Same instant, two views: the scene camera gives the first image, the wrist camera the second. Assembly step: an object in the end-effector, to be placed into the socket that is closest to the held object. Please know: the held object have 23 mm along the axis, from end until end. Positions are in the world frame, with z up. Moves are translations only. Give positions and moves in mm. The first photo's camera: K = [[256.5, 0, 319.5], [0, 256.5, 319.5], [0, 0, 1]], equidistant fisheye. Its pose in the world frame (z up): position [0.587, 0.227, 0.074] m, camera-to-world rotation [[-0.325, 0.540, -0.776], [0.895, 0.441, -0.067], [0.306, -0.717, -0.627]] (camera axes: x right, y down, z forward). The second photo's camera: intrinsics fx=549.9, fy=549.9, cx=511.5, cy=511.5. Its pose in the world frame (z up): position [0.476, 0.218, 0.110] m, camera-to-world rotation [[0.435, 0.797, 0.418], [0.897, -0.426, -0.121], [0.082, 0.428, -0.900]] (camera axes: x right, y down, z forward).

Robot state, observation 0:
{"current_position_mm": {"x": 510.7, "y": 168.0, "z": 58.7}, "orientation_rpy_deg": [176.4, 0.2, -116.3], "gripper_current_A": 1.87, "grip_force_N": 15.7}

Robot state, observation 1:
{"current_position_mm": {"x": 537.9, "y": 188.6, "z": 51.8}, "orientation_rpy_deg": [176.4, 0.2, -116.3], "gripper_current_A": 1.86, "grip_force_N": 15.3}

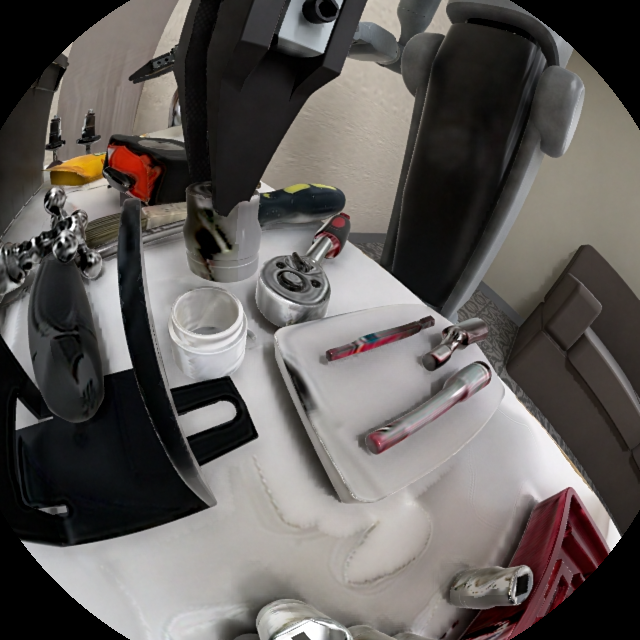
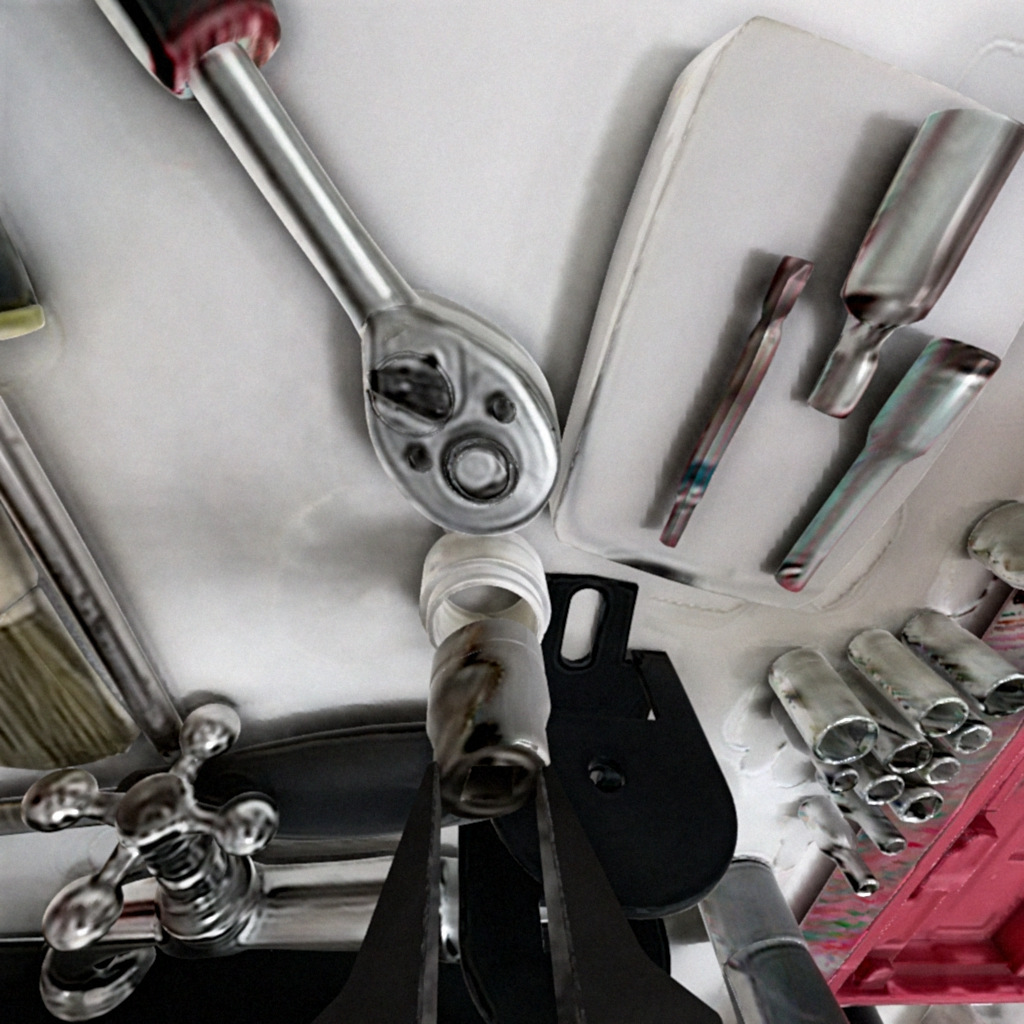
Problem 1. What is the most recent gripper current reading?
1.86 A
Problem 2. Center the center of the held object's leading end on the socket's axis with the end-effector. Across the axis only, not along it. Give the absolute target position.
{"x": 542.3, "y": 187.1, "z": 51.8}
